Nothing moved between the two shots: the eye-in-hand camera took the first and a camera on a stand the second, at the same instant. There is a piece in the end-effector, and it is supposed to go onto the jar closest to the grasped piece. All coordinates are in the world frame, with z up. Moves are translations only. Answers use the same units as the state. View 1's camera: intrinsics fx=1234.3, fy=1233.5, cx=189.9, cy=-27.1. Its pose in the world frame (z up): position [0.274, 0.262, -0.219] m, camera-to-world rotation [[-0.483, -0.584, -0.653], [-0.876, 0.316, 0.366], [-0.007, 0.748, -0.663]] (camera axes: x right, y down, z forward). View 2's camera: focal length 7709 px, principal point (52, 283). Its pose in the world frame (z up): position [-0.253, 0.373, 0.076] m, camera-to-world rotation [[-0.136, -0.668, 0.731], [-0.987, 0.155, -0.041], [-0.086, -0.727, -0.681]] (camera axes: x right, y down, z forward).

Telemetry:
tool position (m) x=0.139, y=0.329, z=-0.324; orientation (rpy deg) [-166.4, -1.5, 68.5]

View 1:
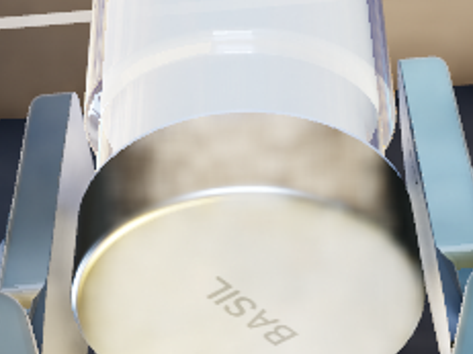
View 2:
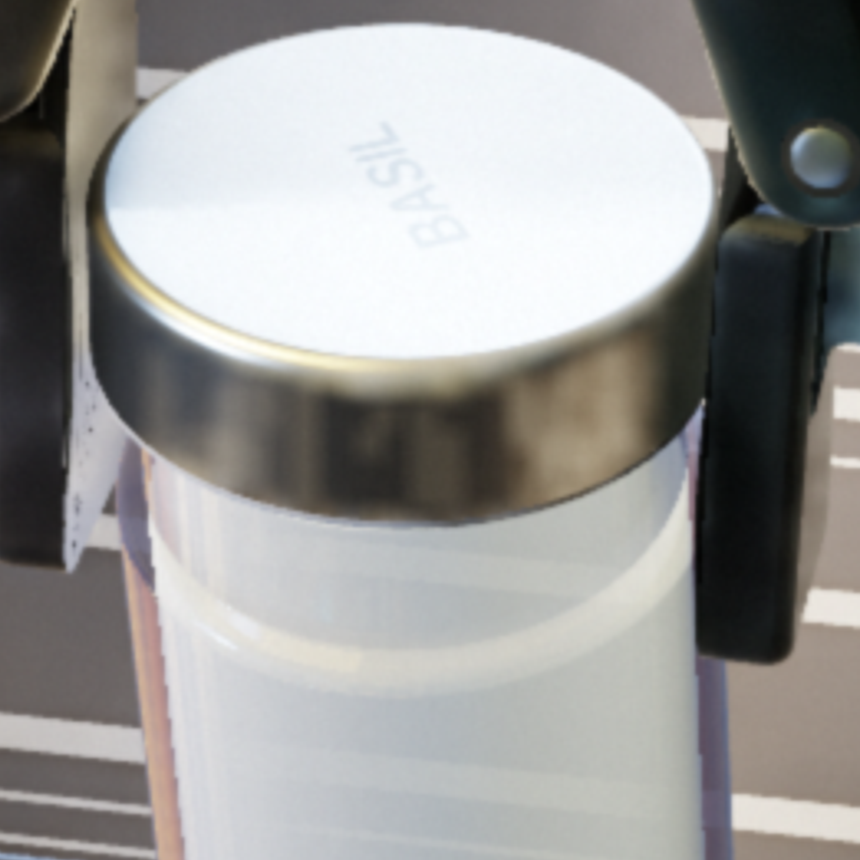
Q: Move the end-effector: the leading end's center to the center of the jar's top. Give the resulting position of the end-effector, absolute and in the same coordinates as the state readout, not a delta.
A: x=0.141, y=0.329, z=-0.337
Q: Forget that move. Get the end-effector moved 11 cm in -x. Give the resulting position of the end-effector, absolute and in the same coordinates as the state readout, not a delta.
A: x=0.029, y=0.329, z=-0.324
